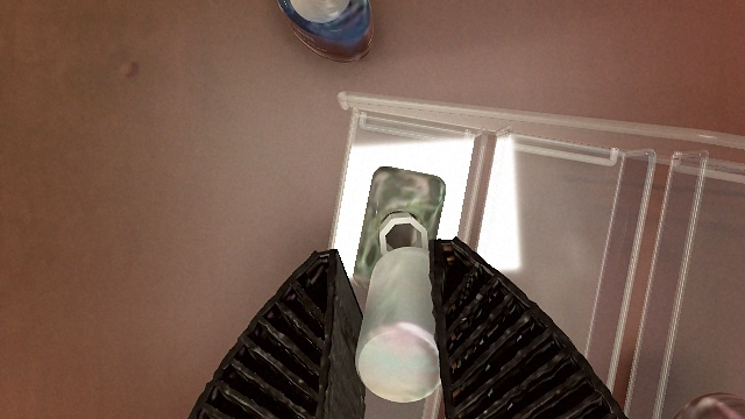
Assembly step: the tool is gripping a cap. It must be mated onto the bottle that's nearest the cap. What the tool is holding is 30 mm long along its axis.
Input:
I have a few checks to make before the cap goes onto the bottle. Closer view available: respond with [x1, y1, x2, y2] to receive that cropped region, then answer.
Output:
[280, 150, 540, 410]
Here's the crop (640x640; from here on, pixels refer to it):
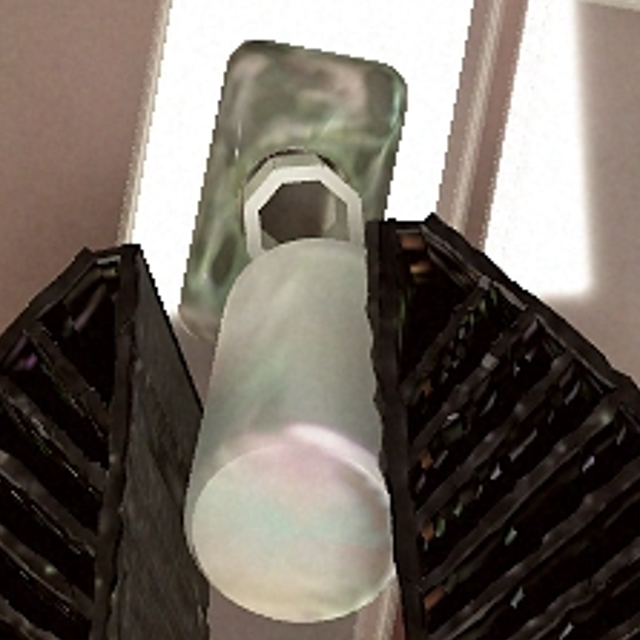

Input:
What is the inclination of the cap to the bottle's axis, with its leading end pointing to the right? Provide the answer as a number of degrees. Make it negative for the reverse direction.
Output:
6

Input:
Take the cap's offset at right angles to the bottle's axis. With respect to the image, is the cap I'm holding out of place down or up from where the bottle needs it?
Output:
down

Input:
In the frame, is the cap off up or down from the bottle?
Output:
down

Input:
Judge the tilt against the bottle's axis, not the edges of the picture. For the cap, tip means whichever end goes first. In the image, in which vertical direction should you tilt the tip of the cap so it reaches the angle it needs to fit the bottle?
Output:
Down

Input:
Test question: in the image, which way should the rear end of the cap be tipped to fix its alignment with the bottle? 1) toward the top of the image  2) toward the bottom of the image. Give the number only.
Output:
1

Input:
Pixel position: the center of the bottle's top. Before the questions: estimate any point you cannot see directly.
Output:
(304, 224)

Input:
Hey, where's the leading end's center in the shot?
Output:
(321, 326)

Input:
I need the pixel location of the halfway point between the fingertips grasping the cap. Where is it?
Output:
(285, 321)

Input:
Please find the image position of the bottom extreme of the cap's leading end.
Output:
(323, 412)

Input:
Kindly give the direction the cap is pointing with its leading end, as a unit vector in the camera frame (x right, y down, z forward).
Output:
[0.10, -0.39, 0.91]

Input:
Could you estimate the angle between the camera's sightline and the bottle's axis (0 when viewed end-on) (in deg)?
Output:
5 degrees

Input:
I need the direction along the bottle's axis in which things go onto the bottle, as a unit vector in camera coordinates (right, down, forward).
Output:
[0.00, -0.04, 1.00]

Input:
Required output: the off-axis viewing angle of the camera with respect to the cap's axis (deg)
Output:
28 degrees

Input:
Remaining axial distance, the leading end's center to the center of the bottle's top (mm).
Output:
Unclear when looking along the axis: roughly 19 to 39 mm. A side view would help.

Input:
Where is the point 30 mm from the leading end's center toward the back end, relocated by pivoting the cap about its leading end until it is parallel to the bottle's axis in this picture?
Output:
(340, 383)

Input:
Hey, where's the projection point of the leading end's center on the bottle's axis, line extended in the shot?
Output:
(317, 253)

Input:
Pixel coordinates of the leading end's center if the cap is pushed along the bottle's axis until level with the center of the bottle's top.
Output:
(307, 286)
